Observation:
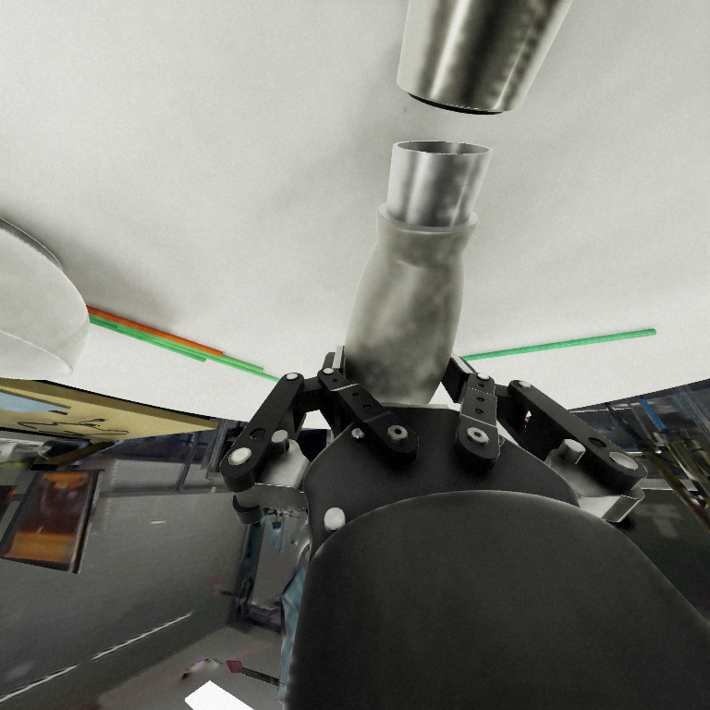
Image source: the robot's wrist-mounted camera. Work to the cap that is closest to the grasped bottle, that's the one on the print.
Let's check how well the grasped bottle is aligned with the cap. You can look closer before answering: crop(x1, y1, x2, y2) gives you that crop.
crop(250, 50, 590, 390)
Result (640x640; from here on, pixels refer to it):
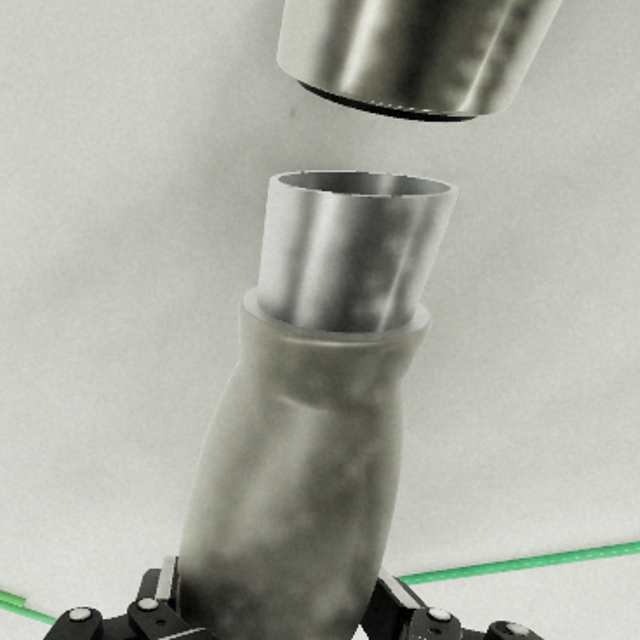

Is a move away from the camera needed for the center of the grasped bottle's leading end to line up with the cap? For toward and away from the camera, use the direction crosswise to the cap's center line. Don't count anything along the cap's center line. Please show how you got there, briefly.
Leading end at [361, 182], cap at [387, 91]
Gap along the axis ≈ 7.0 mm
Pushed straight in, it lands at [380, 123]
Its miss has a component of 32.9 px toward the camera
Scale that way ≈ 1.45 px/mm
Offset = 32.9 / 1.45 = 22.7 mm
=> Yes

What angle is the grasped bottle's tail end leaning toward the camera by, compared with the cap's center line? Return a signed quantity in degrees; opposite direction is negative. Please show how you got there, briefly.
Leading end at [361, 182]
50 mm back along its center line: [302, 439]
If it were straight, that would be at [285, 419]
The difference has a component of 18.2 px toward the camera
At about 2.42 px/mm, that's 18.2 / 2.42 = 7.5 mm
Its tail end leans asin(7.5 / 50) = 9° that way, so its leading end points away from the camera
=> 9

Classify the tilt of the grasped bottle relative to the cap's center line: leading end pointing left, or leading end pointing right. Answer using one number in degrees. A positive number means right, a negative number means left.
-7

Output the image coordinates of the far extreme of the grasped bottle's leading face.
[366, 171]

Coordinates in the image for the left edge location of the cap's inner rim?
[299, 73]

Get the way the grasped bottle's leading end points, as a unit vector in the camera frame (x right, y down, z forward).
[0.01, -0.65, -0.76]

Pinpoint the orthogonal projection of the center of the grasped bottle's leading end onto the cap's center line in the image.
[370, 144]
